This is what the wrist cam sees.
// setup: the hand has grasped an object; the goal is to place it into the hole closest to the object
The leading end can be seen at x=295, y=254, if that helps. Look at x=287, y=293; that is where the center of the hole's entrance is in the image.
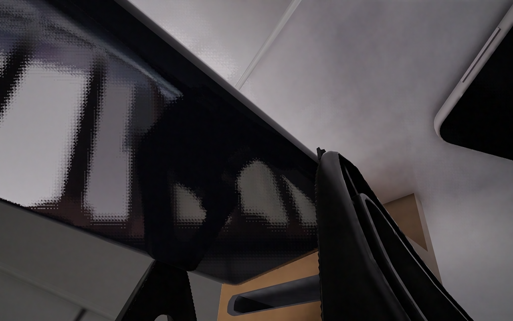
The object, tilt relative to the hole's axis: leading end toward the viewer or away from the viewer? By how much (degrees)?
0.2° away
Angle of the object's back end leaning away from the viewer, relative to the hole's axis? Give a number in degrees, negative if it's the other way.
-0.2
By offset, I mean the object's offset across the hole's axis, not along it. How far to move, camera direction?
18 mm away from the camera.
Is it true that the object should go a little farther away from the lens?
Yes
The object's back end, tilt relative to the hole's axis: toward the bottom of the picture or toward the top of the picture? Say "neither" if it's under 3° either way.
neither
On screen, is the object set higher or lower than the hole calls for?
higher
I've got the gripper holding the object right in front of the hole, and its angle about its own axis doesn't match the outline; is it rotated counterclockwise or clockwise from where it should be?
It's rotated 6.3° counterclockwise from where it should be.
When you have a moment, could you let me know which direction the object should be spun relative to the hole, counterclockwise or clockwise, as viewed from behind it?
Clockwise
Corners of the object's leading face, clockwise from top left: x=237, y=273, x=374, y=210, x=380, y=227, x=236, y=288
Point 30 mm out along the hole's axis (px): x=237, y=275
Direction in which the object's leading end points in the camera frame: [0.72, 0.49, 0.50]
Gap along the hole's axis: 21 mm
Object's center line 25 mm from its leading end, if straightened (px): x=247, y=231
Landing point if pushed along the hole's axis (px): x=328, y=270
